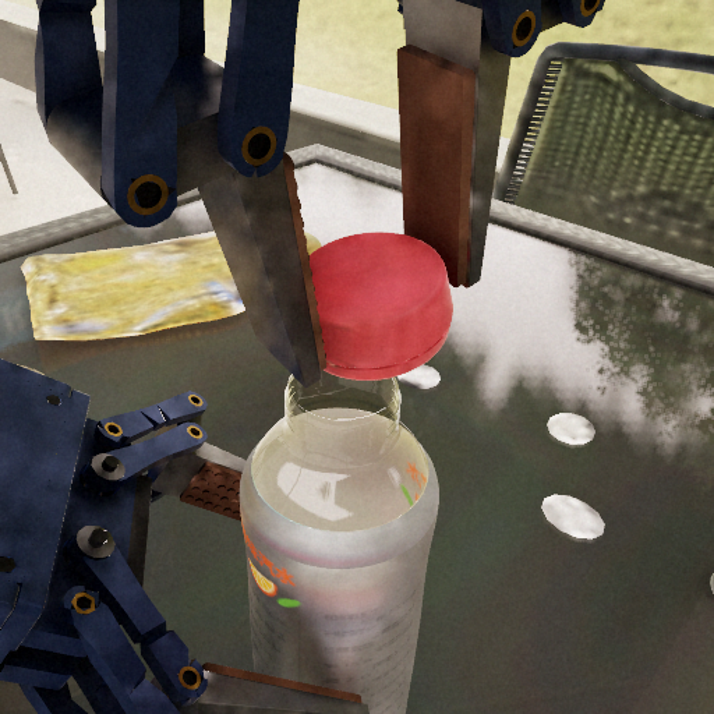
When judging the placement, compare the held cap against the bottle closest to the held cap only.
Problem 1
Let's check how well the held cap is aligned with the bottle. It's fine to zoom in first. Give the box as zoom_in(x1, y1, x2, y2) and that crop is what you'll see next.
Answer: zoom_in(260, 190, 540, 470)
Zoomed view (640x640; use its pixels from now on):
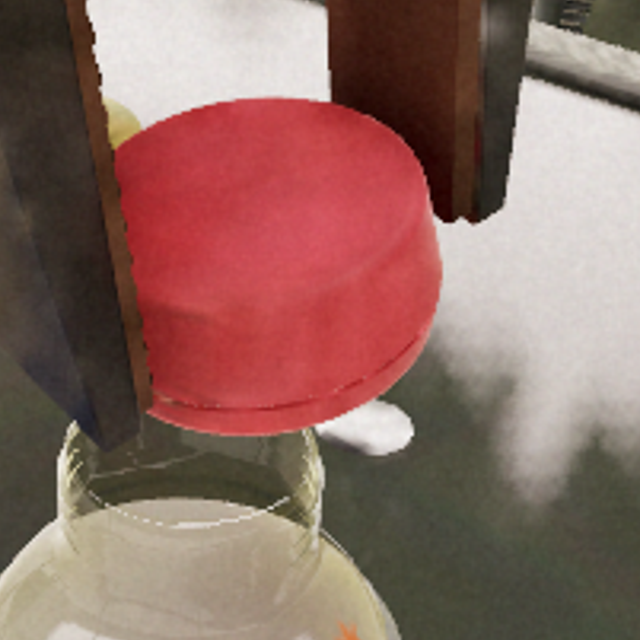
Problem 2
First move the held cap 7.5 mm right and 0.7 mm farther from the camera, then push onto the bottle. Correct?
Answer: Not yet. That move goes the wrong way. Swing the held cap's top 9 deg right and 9 deg farther from the camera, pivoting on its bottom. Shift the held cap 7.5 mm left and 0.7 mm farther from the camera. Then push it straight on.
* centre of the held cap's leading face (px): (263, 321)
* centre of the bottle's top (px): (191, 446)
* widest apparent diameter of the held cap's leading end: 339 px
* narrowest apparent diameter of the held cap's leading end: 223 px
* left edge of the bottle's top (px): (64, 439)
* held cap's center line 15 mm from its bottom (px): (248, 213)
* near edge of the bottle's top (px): (185, 528)
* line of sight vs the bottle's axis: 53 deg
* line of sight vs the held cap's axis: 49 deg
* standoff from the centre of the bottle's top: 18.1 mm
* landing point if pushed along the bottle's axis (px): (255, 453)
